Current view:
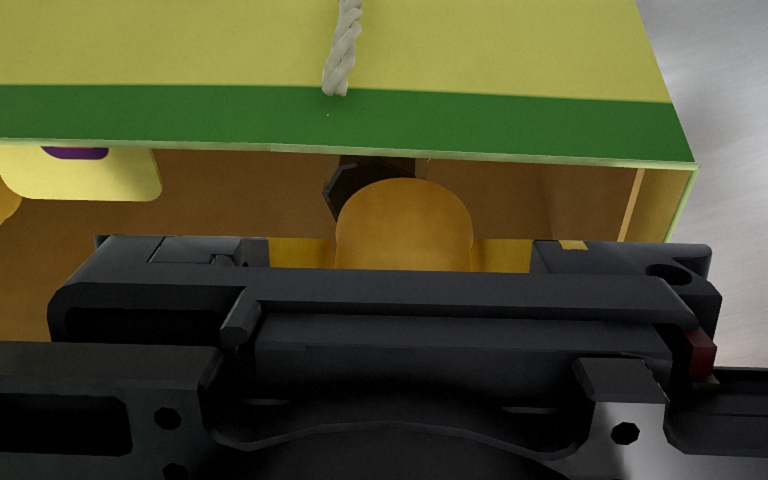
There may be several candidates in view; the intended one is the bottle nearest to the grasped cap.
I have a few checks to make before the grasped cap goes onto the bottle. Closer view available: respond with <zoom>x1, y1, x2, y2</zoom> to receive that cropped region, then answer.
<zoom>310, 60, 590, 340</zoom>
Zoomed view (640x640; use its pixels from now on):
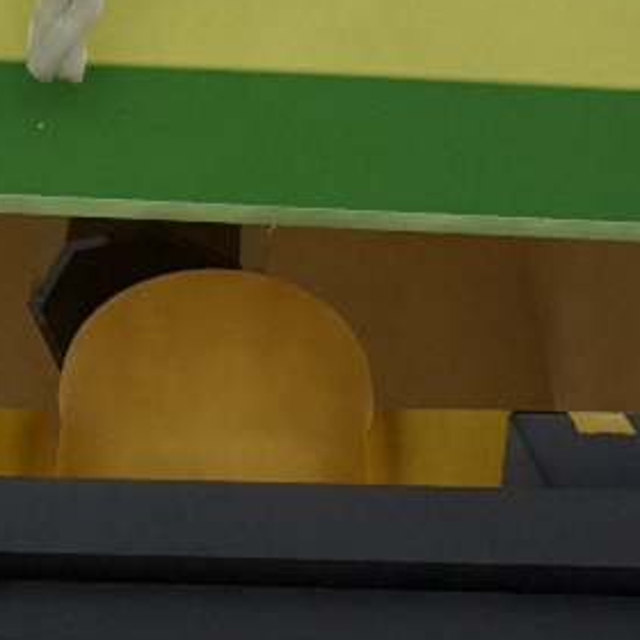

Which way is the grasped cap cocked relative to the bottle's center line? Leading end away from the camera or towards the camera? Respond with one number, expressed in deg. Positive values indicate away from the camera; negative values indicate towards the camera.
0.7

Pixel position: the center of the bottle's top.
(146, 318)

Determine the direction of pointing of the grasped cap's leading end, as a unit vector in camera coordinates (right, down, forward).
[0.04, -0.69, 0.73]

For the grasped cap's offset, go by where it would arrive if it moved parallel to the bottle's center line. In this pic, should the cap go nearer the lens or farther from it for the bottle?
Farther

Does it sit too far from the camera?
No.

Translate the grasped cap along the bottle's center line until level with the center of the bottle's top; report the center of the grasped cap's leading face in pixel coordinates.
(221, 292)

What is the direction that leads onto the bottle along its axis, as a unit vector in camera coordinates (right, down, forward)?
[0.07, -0.69, 0.72]

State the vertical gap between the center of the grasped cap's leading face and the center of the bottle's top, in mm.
17

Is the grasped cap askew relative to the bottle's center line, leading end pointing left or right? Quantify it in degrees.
1.3 degrees left

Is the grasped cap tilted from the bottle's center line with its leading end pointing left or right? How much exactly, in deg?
1.3 degrees left

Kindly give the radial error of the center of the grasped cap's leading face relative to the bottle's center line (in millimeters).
10
